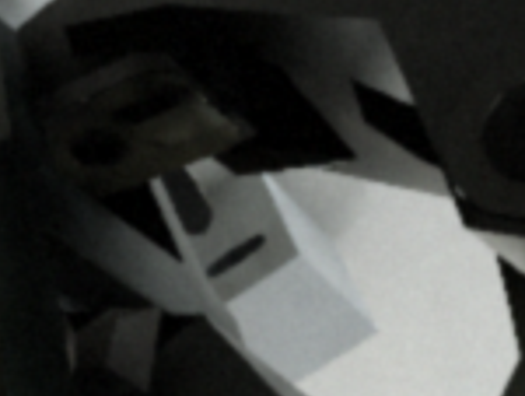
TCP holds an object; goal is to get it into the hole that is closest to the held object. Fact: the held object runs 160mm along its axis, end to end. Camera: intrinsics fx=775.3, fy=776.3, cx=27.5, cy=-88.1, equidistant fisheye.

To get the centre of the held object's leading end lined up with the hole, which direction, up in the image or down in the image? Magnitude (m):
0.0001 m up
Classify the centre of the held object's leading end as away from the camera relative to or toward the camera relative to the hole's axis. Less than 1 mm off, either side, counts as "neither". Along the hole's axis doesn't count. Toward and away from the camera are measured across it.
Toward
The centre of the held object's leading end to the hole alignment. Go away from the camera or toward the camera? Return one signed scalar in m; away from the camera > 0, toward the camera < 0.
0.0022
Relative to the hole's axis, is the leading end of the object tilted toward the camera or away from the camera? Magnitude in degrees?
5 deg toward
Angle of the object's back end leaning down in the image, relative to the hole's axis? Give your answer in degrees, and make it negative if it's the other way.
-1
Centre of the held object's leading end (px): (204, 229)
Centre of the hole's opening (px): (235, 256)
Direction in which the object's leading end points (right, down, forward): [0.67, 0.72, 0.19]
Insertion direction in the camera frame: [0.66, 0.70, 0.27]
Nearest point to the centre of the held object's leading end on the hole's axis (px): (198, 223)
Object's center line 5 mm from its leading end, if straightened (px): (189, 215)
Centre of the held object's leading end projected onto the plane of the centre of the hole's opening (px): (240, 261)
